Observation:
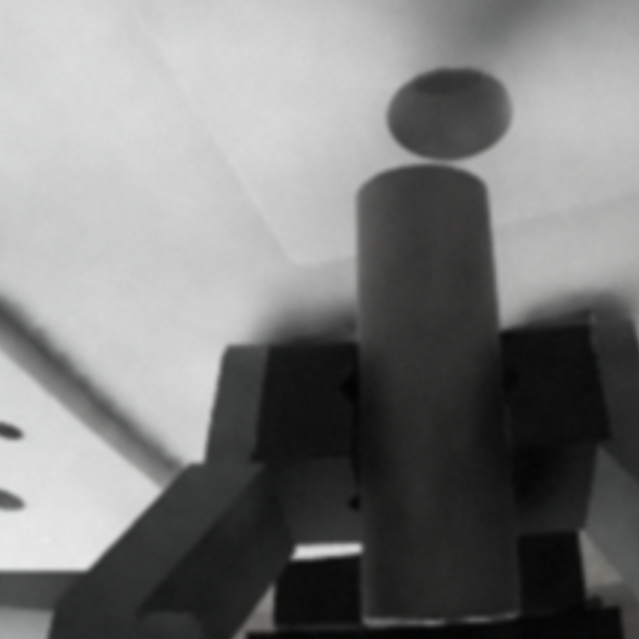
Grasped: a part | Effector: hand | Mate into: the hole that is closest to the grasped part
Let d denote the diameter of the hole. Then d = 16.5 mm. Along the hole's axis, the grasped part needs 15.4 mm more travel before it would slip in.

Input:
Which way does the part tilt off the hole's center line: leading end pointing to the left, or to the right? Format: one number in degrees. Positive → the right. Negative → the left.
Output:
1
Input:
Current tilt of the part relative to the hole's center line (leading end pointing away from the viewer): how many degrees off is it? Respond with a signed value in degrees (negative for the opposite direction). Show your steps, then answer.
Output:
Leading end at (421, 194)
30 mm back along its center line: (434, 442)
If it were straight, that would be at (435, 418)
The difference has a component of 31.8 px away from the viewer
At about 4.35 px/mm, that's 31.8 / 4.35 = 7.3 mm
Its tail end leans asin(7.3 / 30) = 14° that way, so its leading end points toward the viewer
Answer: -14
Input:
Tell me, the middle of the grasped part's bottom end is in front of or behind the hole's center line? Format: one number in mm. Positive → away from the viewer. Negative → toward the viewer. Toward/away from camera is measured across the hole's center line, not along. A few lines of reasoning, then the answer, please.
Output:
Leading end at (421, 194), hole at (450, 116)
Gap along the axis ≈ 15.4 mm
Pushed straight in, it lands at (415, 107)
Its miss has a component of 12.6 px toward the viewer
Scale that way ≈ 5.52 px/mm
Offset = 12.6 / 5.52 = 2.3 mm
Answer: -2.3
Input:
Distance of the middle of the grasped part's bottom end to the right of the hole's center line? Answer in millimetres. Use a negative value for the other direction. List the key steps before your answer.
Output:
Leading end at (421, 194), hole at (450, 116)
Gap along the axis ≈ 15.4 mm
Pushed straight in, it lands at (415, 107)
Its miss has a component of 34.6 px to the left
Scale that way ≈ 7.55 px/mm
Offset = 34.6 / 7.55 = 4.6 mm
Answer: -4.6
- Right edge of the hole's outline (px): (513, 110)
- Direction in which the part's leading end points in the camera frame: [-0.01, -0.83, 0.56]
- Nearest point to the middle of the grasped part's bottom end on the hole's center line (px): (460, 203)
